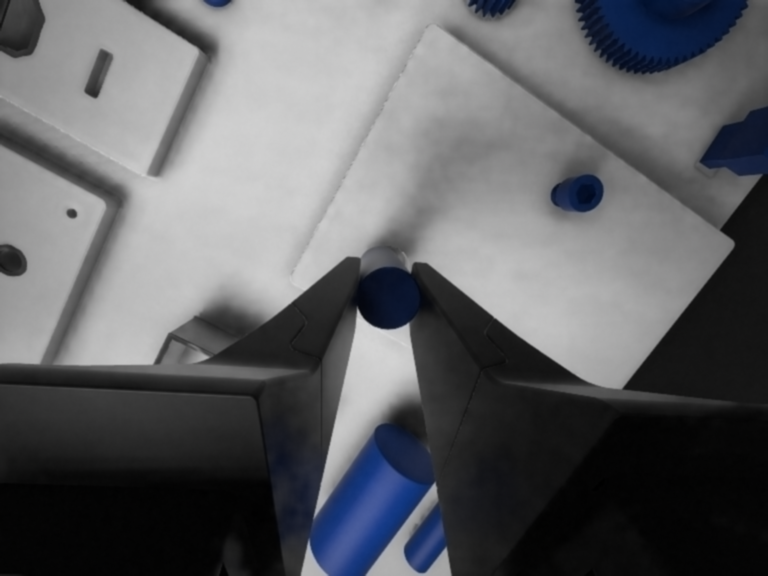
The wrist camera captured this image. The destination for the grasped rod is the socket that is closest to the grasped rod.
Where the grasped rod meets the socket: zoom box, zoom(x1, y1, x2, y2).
zoom(320, 210, 430, 320)
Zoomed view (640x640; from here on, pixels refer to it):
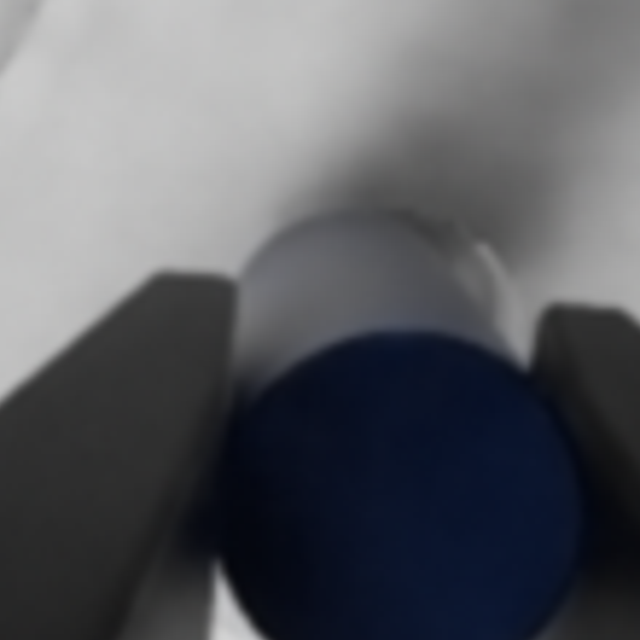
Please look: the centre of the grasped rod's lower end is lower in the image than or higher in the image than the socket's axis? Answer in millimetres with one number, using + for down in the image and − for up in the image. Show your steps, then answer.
Leading end at (345, 331), socket at (396, 337)
Gap along the axis ≈ 2.7 mm
Pushed straight in, it lands at (344, 325)
Its miss has a component of 12.4 px up in the image
Scale that way ≈ 14.59 px/mm
Offset = 12.4 / 14.59 = 0.8 mm
Answer: -0.8
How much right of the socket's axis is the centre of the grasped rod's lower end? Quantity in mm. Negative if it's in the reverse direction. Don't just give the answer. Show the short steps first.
Leading end at (345, 331), socket at (396, 337)
Gap along the axis ≈ 2.7 mm
Pushed straight in, it lands at (344, 325)
Its miss has a component of 51.9 px left
Scale that way ≈ 14.75 px/mm
Offset = 51.9 / 14.75 = 3.5 mm
Answer: -3.5
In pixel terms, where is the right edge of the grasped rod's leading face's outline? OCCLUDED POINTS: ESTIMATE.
(466, 330)
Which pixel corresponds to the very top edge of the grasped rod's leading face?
(345, 210)
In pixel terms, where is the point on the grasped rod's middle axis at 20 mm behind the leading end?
(363, 388)
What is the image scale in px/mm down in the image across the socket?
14.6
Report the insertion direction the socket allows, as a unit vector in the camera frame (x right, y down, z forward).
[-0.05, -0.22, 0.97]
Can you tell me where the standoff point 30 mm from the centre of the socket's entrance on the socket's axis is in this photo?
(430, 431)
